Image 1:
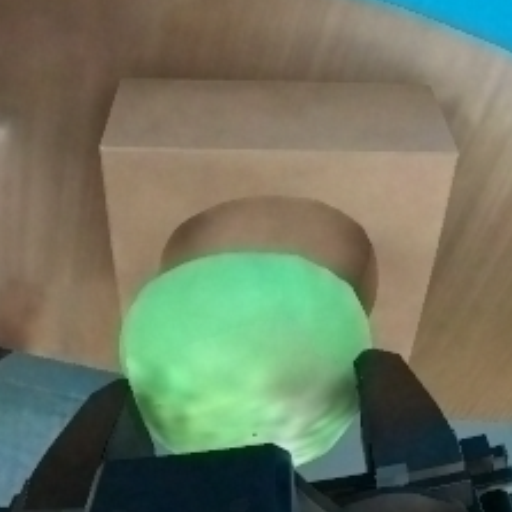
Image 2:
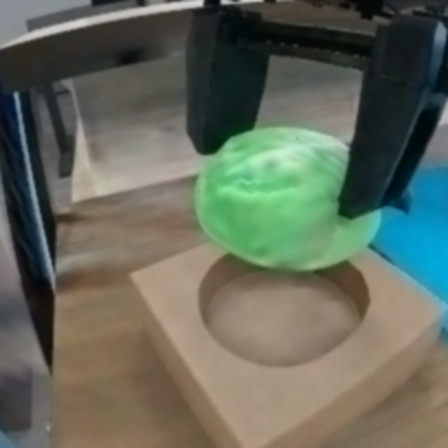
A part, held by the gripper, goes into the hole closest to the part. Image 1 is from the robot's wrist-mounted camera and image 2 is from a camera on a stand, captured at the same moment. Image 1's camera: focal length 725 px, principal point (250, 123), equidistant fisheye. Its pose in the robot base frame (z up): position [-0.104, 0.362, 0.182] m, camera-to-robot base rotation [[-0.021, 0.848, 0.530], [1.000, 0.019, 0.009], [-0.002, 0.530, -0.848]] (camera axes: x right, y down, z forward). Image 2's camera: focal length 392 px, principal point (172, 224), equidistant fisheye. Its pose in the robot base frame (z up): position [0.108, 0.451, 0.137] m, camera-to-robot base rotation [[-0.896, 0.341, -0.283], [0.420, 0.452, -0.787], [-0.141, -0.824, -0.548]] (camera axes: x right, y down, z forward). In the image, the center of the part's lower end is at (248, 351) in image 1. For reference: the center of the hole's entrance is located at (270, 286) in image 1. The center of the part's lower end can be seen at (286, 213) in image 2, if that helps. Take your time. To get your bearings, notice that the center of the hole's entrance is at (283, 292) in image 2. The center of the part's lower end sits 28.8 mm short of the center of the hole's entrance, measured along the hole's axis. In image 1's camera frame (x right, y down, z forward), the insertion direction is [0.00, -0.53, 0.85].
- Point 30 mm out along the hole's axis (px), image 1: (273, 369)
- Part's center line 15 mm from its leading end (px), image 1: (249, 395)
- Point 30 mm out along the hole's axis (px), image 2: (286, 224)
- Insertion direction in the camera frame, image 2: [0.14, 0.82, 0.55]
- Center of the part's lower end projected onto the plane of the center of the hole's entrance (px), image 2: (284, 277)
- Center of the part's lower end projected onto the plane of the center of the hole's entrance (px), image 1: (248, 272)
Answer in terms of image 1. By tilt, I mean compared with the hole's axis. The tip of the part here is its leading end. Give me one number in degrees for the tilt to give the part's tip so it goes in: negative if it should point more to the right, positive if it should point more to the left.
-1.7°
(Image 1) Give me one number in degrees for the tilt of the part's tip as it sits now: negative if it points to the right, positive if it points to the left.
+1.7°
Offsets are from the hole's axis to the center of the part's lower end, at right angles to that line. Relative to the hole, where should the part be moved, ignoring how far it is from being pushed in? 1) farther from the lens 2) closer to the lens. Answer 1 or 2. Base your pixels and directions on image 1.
1
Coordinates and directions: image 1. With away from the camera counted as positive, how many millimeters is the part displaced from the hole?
-5.7 mm
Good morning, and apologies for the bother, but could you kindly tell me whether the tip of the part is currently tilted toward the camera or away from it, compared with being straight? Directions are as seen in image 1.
Away
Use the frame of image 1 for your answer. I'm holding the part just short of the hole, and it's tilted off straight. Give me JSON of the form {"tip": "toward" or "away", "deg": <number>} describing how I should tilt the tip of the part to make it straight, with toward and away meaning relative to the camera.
{"tip": "toward", "deg": 6.2}
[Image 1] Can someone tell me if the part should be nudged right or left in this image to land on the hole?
It should be nudged right.
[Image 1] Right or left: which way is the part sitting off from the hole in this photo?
left
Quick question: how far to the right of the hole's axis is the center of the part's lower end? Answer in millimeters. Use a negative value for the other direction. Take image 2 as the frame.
0.1
